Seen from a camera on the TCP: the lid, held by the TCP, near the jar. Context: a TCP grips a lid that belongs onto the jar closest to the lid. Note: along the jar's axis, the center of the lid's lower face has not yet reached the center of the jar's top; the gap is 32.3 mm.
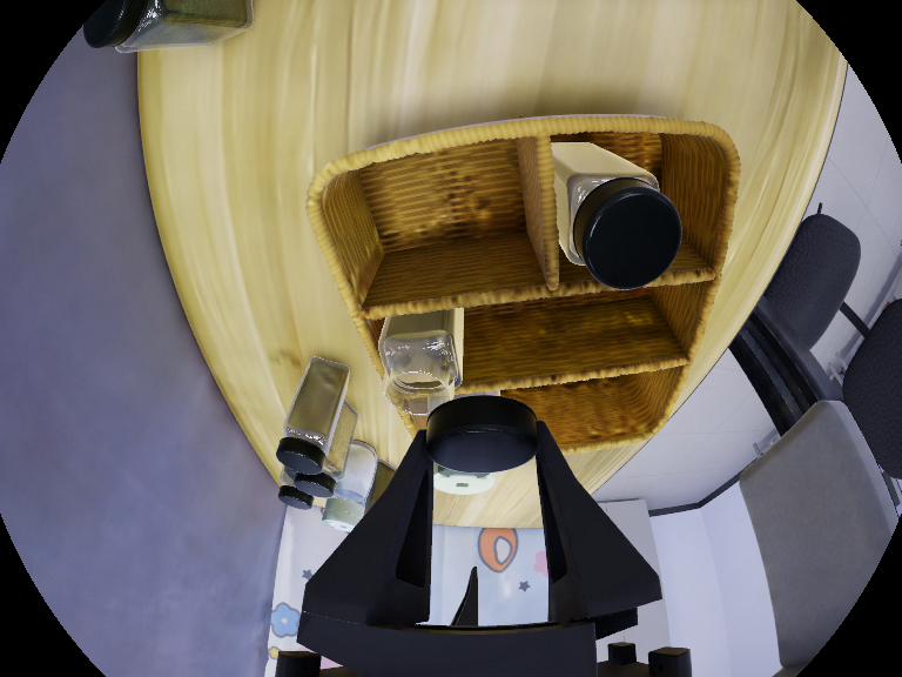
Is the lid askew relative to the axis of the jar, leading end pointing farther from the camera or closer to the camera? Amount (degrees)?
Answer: Closer, 6°
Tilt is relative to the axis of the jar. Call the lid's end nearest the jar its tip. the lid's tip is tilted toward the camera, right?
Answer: yes
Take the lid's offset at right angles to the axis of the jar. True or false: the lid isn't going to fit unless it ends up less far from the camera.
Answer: False
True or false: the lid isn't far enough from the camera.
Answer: True
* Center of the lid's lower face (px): x=481, y=424
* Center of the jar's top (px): x=417, y=395
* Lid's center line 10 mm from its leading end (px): x=482, y=447
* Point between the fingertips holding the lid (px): x=481, y=433
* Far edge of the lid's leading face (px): x=475, y=447
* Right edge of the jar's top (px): x=454, y=397
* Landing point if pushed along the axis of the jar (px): x=480, y=365
